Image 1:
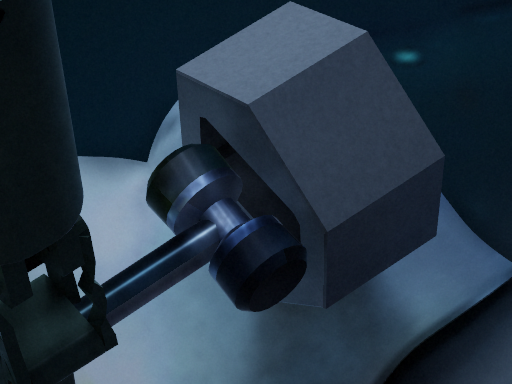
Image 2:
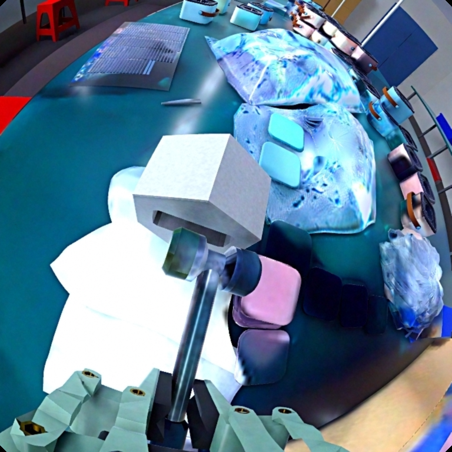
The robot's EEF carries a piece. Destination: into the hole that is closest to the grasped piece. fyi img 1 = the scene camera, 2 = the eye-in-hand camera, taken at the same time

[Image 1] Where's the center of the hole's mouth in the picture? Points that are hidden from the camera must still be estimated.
(249, 190)

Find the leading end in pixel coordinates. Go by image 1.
(261, 203)

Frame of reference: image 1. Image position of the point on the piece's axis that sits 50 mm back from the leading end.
(140, 283)

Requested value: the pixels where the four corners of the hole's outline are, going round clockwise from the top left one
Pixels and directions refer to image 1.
(198, 110), (300, 220), (300, 269), (202, 161)

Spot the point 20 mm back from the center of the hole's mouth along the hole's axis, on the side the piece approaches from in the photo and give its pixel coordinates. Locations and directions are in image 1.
(203, 219)

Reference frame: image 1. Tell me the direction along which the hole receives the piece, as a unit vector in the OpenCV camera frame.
[0.80, -0.50, 0.33]

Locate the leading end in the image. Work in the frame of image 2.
(217, 240)

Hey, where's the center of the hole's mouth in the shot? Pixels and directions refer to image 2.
(191, 230)

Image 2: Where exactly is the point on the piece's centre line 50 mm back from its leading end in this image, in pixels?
(197, 319)

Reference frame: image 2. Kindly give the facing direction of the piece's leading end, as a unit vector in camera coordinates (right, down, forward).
[0.23, -0.90, 0.37]

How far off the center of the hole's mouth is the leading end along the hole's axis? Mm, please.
7.0 mm

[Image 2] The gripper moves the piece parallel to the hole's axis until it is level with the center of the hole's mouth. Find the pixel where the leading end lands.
(220, 230)

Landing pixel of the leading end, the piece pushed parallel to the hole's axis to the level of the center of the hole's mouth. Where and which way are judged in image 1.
(278, 192)

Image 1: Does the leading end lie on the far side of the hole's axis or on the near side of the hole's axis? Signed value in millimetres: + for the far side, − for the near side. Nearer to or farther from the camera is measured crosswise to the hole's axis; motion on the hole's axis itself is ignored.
-23.7

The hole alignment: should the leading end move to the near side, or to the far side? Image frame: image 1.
far side

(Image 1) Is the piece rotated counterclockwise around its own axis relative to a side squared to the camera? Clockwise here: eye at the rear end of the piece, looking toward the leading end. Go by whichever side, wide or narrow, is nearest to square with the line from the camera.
yes

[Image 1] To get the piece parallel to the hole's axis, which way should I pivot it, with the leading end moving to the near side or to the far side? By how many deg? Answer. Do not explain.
far side, 1°

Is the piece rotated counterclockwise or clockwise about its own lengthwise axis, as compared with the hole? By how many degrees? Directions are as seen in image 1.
clockwise, 3°

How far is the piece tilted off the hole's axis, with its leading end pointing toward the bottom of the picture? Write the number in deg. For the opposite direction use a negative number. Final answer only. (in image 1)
-1

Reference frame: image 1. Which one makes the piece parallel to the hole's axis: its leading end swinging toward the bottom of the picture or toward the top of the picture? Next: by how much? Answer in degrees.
down, 1°
